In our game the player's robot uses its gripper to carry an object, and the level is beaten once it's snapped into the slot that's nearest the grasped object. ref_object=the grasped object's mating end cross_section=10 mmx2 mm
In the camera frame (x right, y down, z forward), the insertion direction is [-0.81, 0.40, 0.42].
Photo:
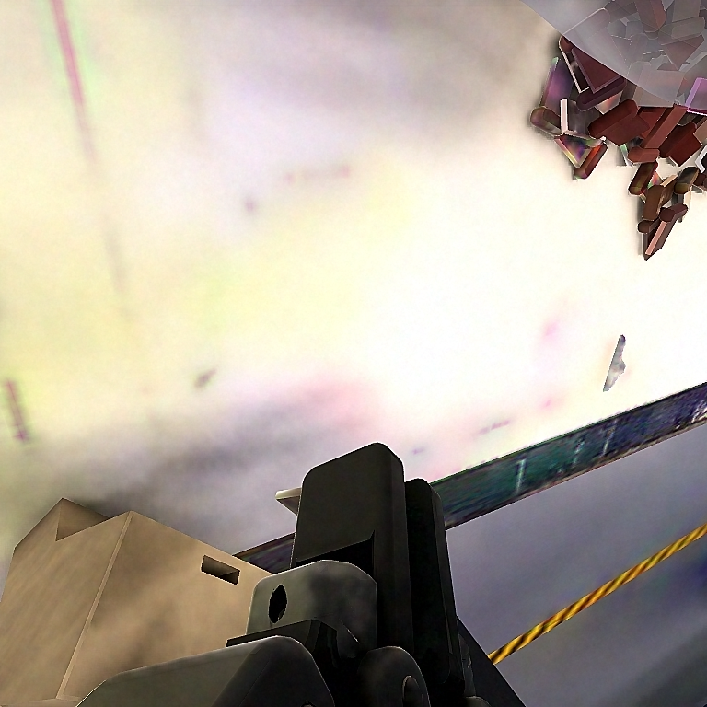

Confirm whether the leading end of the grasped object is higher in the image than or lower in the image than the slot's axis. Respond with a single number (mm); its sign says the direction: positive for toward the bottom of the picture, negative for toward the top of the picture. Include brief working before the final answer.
Leading end at x=288, y=505, slot at x=221, y=570
Gap along the axis ≈ 16.5 mm
Pushed straight in, it lands at x=241, y=521
Its miss has a component of 41.0 px toward the top of the picture
Scale that way ≈ 4.24 px/mm
Offset = 41.0 / 4.24 = 9.7 mm
Answer: -9.7

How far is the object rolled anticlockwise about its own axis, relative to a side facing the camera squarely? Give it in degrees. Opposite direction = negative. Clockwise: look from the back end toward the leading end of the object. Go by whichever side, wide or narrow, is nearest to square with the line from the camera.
-33

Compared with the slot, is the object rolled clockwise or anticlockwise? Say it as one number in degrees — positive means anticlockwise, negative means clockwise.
-5

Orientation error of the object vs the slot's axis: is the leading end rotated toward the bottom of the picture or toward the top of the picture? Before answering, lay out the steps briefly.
Leading end at x=288, y=505
10 mm back along its center line: x=320, y=500
If it were straight, that would be at x=320, y=494
The difference has a component of 6.0 px toward the bottom of the picture
At about 4.41 px/mm, that's 6.0 / 4.41 = 1.4 mm
Its back end leans asin(1.4 / 10) = 8° that way, so its leading end points toward the top of the picture
Answer: up

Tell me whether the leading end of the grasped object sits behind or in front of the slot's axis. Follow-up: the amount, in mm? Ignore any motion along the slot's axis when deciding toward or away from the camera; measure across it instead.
9.4 mm behind

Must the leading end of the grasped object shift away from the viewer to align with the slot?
no

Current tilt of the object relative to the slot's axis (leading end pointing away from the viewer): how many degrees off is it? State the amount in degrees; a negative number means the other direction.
3

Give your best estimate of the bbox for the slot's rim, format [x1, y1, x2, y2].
[200, 554, 240, 585]
